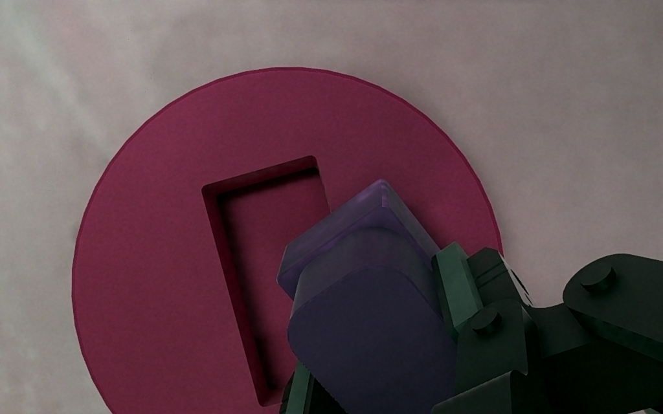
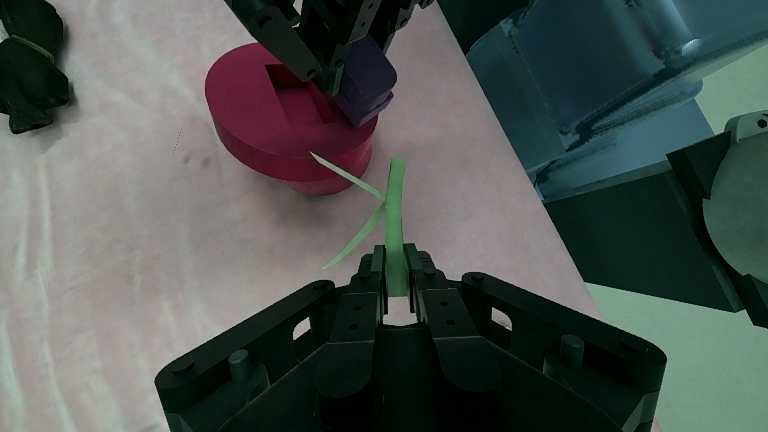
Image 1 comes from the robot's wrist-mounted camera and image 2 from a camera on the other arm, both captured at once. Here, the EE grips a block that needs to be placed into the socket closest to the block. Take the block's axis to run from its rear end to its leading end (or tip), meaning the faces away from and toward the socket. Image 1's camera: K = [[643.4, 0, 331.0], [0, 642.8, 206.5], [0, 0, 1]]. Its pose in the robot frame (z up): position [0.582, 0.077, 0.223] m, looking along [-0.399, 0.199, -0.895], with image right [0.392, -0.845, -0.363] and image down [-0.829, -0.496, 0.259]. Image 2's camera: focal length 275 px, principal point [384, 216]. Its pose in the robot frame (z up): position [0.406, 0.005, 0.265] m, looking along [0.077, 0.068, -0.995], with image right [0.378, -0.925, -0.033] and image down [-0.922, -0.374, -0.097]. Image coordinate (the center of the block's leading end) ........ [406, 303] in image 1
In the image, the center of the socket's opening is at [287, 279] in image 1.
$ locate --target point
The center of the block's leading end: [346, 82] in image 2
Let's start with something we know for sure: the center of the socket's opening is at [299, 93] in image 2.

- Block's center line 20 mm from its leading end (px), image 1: [411, 345]
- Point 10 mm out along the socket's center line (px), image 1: [285, 280]

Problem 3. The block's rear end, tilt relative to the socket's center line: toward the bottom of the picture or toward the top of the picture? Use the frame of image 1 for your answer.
Down
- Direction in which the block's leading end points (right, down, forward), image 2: [-0.28, 0.04, 0.96]
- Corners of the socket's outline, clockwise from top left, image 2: [264, 64], [308, 63], [336, 122], [290, 127]
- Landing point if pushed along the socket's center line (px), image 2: [342, 103]

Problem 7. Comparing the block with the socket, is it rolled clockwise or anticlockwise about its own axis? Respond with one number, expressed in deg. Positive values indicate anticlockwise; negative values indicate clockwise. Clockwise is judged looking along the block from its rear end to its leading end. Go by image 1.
21

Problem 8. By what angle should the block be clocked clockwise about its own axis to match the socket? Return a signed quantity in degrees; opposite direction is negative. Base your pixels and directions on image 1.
21

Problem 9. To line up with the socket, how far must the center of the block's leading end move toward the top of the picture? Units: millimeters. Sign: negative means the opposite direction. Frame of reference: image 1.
5.8
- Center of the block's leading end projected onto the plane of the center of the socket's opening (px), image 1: [399, 299]

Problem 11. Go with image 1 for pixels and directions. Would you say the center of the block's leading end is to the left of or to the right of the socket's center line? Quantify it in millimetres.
32.1 mm right

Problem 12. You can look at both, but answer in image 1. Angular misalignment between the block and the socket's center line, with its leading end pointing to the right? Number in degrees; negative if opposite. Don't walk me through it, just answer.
3

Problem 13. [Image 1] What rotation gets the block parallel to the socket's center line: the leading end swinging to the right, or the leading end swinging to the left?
Left
